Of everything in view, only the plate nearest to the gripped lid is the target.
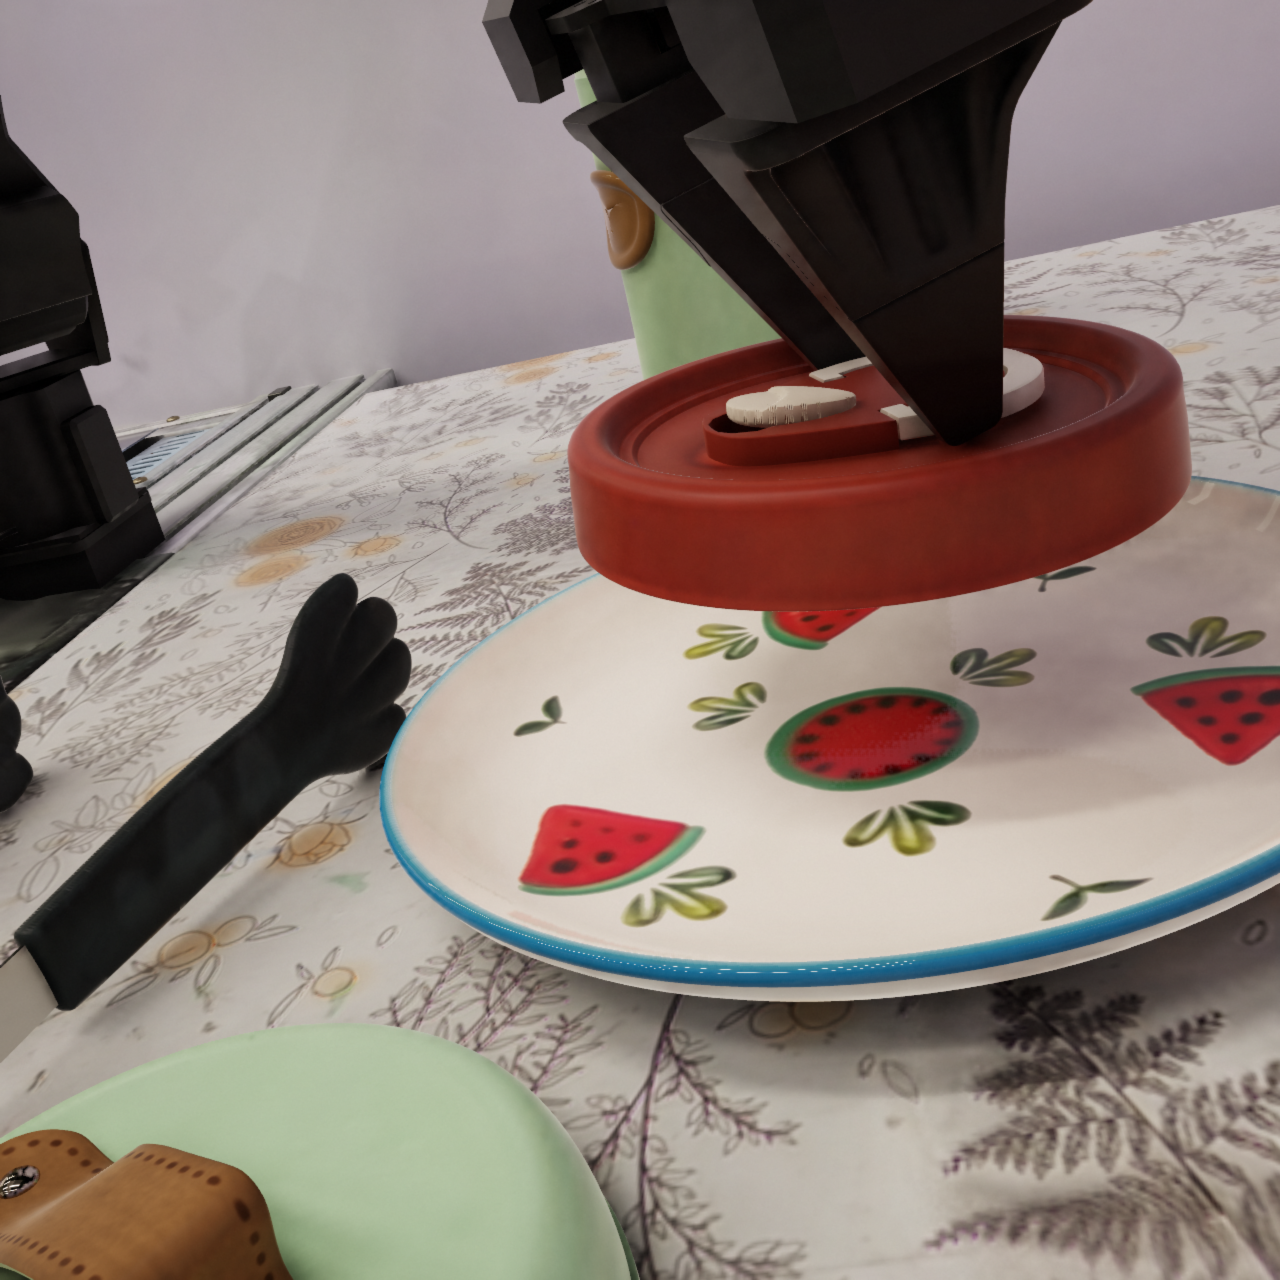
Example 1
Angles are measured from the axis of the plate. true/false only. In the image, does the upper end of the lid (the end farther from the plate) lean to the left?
false
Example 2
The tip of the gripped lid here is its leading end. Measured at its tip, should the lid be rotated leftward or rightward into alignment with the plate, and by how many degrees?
Rightward, 4°
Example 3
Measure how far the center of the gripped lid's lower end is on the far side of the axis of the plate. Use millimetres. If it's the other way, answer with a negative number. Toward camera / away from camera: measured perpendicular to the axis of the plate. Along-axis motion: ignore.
8
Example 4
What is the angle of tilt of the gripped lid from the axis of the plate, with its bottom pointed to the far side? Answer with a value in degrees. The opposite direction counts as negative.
1
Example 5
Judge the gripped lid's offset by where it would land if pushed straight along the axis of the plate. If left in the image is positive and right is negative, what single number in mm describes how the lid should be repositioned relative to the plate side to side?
+4 mm
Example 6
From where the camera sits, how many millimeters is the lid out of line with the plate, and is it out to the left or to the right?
4 mm, to the right
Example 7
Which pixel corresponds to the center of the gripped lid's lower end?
(871,488)
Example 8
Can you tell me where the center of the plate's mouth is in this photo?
(879,649)
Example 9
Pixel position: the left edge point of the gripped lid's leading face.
(579,527)
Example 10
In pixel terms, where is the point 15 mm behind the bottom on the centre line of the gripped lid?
(863,415)
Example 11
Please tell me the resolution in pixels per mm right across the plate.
5.1
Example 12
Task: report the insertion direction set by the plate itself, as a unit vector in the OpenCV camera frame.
[0.23, 0.90, 0.38]
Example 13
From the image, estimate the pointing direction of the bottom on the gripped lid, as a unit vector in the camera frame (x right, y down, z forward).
[0.16, 0.90, 0.40]
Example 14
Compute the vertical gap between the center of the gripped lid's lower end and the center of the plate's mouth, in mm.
31
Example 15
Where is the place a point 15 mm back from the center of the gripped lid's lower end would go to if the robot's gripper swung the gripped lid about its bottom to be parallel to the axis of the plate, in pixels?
(858,415)
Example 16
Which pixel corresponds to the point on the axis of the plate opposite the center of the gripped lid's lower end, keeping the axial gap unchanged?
(852,506)
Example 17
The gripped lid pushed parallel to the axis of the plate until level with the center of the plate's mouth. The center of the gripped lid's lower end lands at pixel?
(896,629)
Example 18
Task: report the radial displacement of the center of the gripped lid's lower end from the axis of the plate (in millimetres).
9
